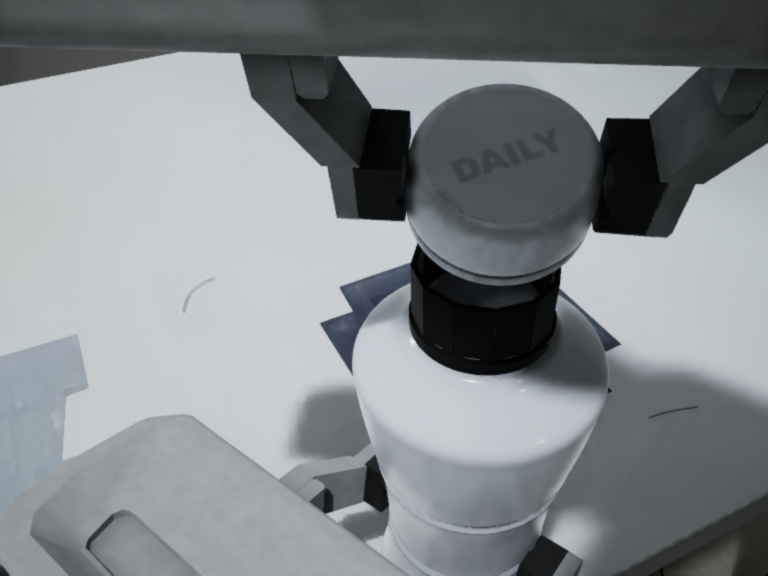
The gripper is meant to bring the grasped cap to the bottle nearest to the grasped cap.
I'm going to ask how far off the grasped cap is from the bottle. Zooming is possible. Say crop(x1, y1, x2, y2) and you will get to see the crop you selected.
crop(280, 60, 640, 420)
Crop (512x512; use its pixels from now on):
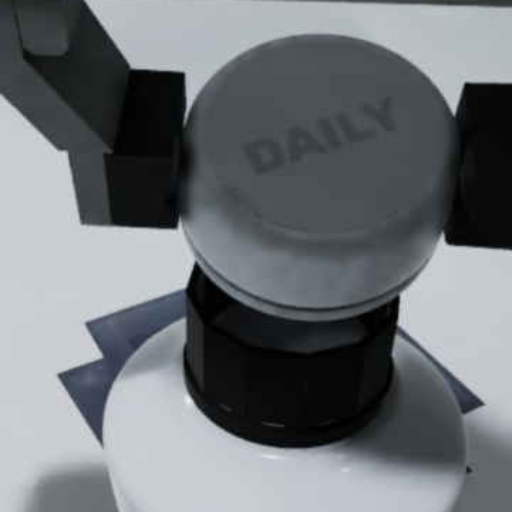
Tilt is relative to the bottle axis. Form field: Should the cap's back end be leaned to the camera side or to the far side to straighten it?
The back end should be leaned 23° to the far side.
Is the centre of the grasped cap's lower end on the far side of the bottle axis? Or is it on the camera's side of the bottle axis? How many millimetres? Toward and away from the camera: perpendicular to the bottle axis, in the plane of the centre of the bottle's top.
far side, 4.6 mm
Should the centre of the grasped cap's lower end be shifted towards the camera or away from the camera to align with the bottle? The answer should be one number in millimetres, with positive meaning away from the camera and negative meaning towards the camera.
-4.6
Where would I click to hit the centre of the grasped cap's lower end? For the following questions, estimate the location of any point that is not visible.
[308, 206]
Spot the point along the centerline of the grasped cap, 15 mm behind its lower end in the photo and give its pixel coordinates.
[318, 148]
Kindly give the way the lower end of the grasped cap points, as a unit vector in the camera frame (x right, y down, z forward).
[0.07, 0.43, 0.90]
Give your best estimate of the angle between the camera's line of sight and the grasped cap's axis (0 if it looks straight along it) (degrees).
33°
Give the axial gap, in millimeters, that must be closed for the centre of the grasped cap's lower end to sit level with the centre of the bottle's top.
12.4 mm
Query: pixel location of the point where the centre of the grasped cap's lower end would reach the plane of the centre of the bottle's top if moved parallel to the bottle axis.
[302, 269]
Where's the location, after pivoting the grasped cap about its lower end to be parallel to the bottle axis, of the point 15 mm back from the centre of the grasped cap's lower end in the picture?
[317, 119]
